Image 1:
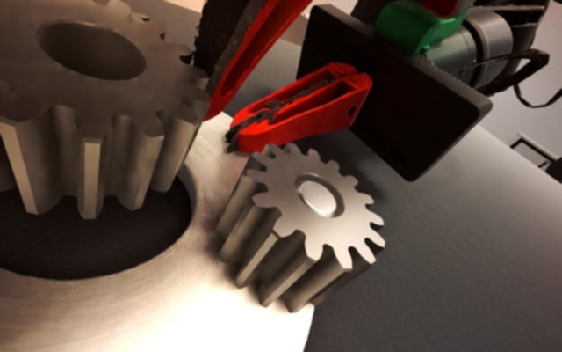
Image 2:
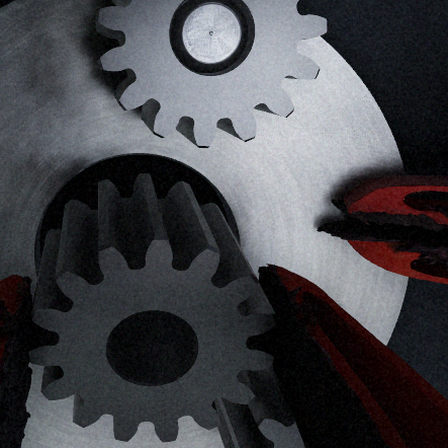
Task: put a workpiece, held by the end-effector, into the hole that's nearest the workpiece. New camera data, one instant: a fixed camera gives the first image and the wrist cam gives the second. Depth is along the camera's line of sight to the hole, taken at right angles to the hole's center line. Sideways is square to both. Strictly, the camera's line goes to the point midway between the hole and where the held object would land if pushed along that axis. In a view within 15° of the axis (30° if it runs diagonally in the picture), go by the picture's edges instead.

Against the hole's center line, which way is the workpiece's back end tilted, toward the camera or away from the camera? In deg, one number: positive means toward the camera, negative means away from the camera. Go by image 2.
-10
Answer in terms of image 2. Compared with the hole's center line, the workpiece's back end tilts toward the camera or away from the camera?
Away
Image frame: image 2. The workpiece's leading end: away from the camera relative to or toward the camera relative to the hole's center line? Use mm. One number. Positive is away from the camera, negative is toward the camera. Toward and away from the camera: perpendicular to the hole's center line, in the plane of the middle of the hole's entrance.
-4.1
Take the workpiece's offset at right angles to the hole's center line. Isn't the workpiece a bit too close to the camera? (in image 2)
Yes
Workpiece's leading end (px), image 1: [93, 141]
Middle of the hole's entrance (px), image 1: [101, 187]
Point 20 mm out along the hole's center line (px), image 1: [101, 129]
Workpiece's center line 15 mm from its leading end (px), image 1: [95, 94]
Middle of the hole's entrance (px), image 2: [137, 254]
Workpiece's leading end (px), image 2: [138, 261]
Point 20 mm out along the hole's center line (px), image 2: [145, 293]
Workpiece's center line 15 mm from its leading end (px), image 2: [145, 307]
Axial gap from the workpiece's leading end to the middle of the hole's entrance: 13.3 mm
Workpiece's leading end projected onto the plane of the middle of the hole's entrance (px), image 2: [134, 239]
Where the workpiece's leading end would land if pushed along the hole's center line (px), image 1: [94, 177]
